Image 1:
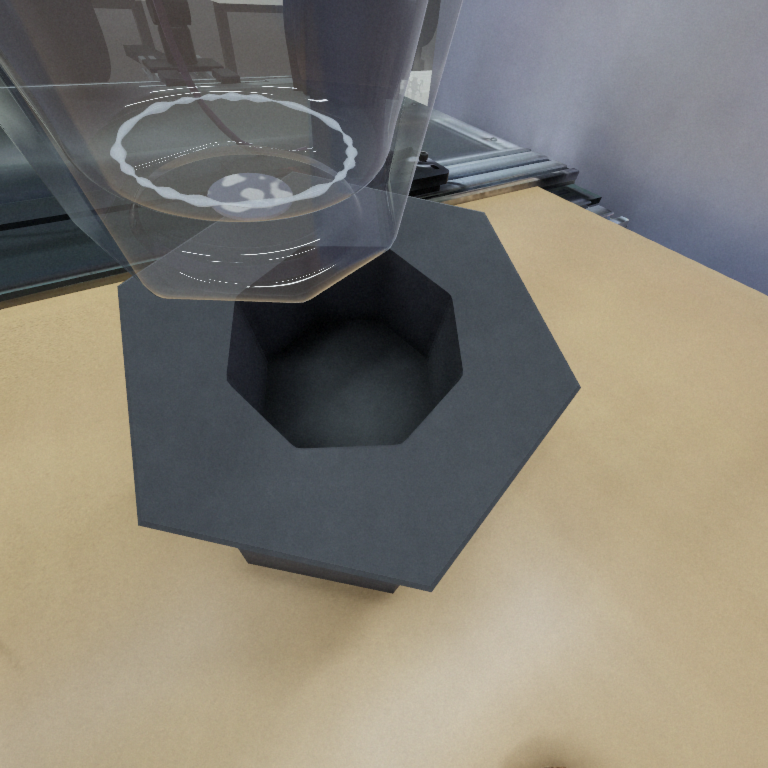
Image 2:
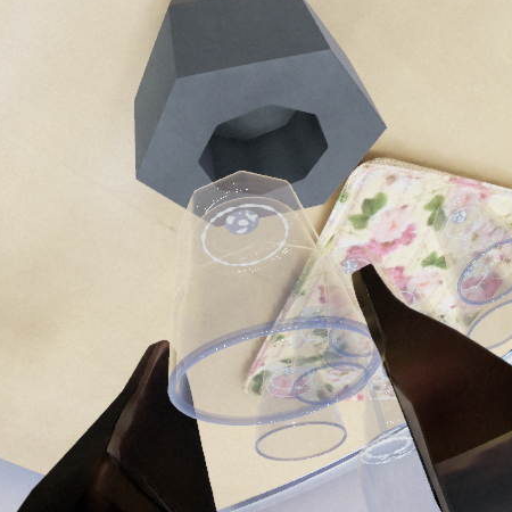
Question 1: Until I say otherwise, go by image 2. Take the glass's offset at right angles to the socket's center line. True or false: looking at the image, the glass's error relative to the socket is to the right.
False
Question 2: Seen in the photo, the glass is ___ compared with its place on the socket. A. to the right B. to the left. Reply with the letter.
B
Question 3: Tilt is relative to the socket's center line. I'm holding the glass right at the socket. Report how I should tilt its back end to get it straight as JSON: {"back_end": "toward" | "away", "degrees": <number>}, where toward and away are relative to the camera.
{"back_end": "away", "degrees": 12}
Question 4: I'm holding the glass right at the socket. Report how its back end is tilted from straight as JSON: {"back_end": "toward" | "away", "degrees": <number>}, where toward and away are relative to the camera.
{"back_end": "toward", "degrees": 12}
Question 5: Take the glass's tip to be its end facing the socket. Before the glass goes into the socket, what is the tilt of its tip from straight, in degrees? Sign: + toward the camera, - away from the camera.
-12°
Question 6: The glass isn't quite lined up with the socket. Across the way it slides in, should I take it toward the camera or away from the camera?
away
